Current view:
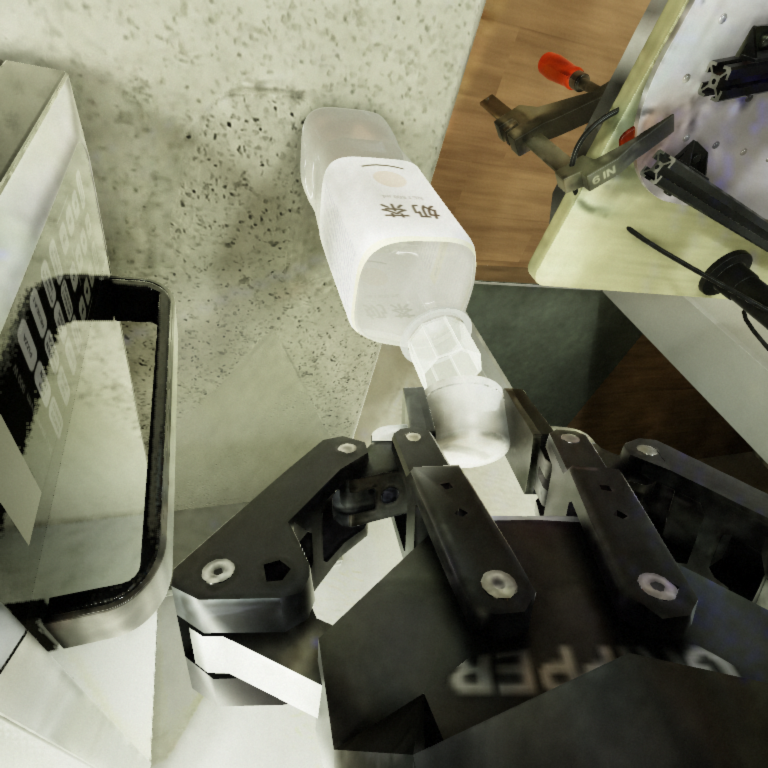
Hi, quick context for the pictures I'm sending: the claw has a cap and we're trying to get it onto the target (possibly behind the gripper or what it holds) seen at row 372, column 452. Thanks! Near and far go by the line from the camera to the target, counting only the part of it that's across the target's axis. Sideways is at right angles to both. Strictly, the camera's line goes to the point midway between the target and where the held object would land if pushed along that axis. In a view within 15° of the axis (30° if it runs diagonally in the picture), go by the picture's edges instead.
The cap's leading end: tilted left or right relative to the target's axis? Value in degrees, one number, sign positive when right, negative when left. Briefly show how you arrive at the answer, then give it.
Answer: Leading end at x=461, y=397
20 mm back along its center line: x=465, y=446
If it were straight, that would be at x=482, y=440
The difference has a component of 17.9 px left
At about 2.89 px/mm, that's 17.9 / 2.89 = 6.2 mm
Its back end leans asin(6.2 / 20) = 18° that way, so its leading end points right
So: 18

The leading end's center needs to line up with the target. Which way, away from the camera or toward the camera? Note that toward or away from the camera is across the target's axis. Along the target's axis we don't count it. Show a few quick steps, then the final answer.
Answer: Leading end at x=461, y=397, target at x=452, y=372
Gap along the axis ≈ 13.9 mm
Pushed straight on, it lands at x=447, y=370
Its miss has a component of 3.6 px toward the camera
Scale that way ≈ 1.53 px/mm
Offset = 3.6 / 1.53 = 2.4 mm
So: Away

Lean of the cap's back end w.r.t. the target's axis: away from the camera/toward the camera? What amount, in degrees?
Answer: Away, 3°
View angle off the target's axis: 53°
